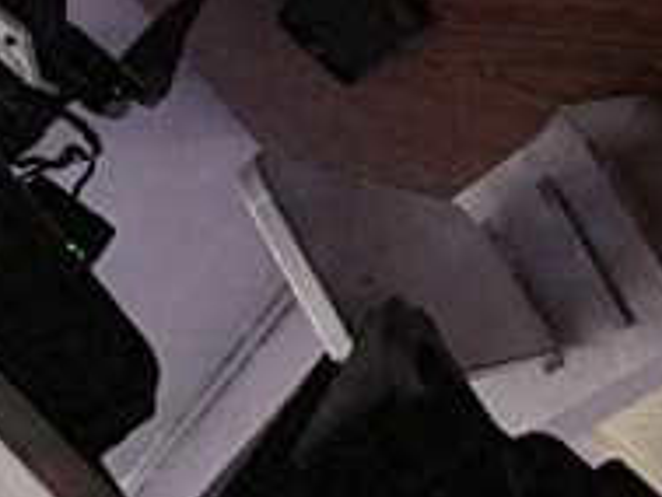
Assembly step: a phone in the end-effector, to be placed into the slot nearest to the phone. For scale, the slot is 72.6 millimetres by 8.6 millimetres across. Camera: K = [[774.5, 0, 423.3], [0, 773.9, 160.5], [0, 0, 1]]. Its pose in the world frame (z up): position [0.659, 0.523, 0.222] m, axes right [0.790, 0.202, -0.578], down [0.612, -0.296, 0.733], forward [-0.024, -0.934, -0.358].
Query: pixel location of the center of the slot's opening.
(517, 291)
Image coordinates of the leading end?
(505, 279)
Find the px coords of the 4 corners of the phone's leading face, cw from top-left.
(459, 228), (473, 217), (554, 335), (538, 346)
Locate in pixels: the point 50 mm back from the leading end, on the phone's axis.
(457, 277)
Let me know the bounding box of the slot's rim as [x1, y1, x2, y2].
[475, 215, 565, 376]
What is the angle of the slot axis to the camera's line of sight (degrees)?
30°
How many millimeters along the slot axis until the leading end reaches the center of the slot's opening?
Hard to tell at this size: probably 0 to 22 mm. A closer look would settle it.
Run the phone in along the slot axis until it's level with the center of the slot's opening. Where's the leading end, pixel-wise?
(513, 283)
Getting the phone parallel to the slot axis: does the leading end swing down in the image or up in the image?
down
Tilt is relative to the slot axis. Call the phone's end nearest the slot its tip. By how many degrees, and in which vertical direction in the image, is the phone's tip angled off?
7° up
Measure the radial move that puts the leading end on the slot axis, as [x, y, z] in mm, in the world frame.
[2.9, 1.6, 2.1]
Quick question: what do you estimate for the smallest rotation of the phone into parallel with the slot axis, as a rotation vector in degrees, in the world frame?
[-2, -8, 12]
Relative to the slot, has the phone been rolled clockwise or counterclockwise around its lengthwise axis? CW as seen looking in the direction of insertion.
counterclockwise
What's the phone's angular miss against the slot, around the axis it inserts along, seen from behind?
4 degrees counterclockwise
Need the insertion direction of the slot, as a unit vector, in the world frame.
[0.63, -0.70, -0.35]
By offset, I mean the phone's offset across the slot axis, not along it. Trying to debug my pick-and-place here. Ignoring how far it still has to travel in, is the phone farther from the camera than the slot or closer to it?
Farther
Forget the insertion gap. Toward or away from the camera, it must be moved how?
Toward the camera
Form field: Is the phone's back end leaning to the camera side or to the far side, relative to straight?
The back end leans 13° to the camera side.
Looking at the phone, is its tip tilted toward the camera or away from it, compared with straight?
away
